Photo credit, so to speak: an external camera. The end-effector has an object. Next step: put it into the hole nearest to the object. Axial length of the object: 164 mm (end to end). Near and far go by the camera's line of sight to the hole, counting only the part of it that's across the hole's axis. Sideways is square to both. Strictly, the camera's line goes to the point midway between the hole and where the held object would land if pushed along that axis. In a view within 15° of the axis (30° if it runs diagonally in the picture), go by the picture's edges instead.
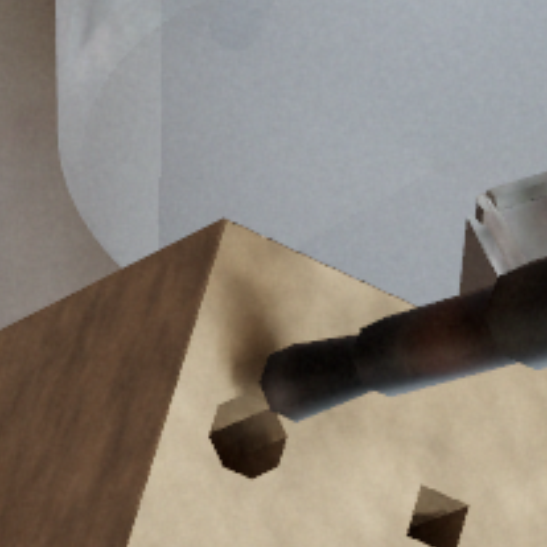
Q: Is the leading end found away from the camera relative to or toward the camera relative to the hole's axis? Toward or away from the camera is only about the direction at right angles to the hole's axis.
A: away
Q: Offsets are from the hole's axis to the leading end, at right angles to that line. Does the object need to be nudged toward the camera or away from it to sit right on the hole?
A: Toward it
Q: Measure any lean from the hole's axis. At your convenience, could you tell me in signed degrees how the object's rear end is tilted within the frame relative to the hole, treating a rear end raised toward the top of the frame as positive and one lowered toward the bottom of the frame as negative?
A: -3.5°
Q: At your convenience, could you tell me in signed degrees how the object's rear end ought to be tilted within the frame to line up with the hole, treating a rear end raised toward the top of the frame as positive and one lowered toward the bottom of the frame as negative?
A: +3.5°
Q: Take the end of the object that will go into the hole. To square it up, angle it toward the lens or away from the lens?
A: Toward the lens
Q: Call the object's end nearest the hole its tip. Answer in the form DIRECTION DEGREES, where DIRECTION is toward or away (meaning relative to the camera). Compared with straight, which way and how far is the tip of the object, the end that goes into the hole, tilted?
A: away 3.0
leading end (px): (289, 384)
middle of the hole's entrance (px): (248, 436)
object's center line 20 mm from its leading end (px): (388, 356)
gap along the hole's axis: 0.6 cm
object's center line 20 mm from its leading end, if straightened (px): (393, 339)
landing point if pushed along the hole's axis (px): (261, 397)
